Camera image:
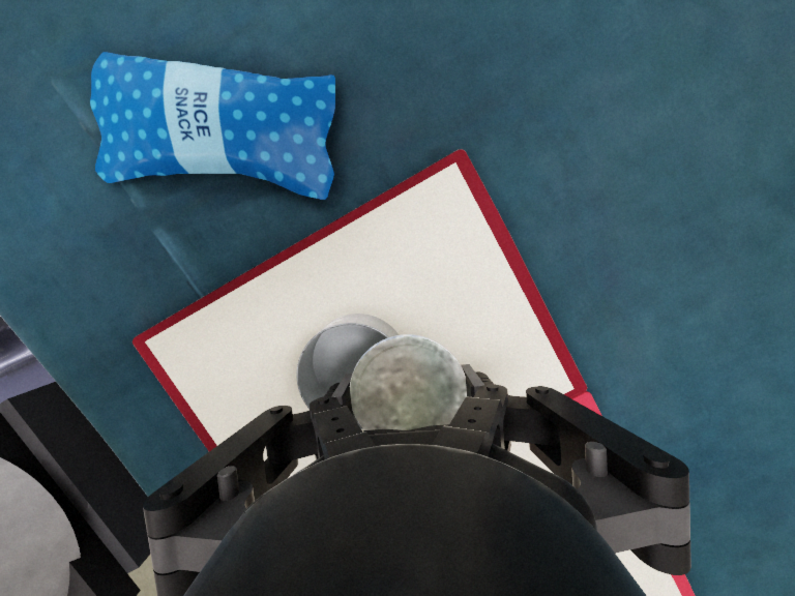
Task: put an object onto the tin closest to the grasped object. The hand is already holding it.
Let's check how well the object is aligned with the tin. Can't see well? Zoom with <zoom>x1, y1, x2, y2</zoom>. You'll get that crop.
<zoom>150, 140, 530, 520</zoom>
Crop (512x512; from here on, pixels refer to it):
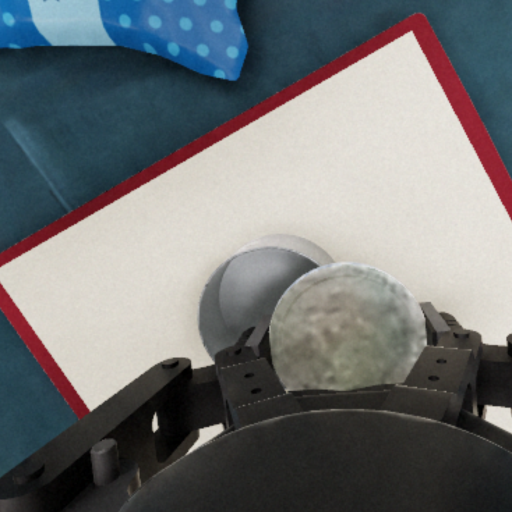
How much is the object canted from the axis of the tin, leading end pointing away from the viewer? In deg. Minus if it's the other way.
2
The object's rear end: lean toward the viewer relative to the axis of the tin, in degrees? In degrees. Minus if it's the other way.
2
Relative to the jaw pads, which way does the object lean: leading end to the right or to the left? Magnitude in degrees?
Can't tell exactly from this view: probably between 22° left and 13° right. A closer look or another angle would help.
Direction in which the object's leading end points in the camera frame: [0.02, -0.11, 0.99]
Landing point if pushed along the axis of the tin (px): [347, 335]
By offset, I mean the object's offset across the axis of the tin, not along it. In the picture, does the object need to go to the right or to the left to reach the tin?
It needs to go to the left.
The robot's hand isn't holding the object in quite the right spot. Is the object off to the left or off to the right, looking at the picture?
It's off to the right.
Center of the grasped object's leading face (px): [347, 338]
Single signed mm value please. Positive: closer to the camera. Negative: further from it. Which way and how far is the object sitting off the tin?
-0.9
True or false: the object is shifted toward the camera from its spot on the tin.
False
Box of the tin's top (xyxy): [196, 246, 347, 390]
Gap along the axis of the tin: 2.7 mm
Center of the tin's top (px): [272, 320]
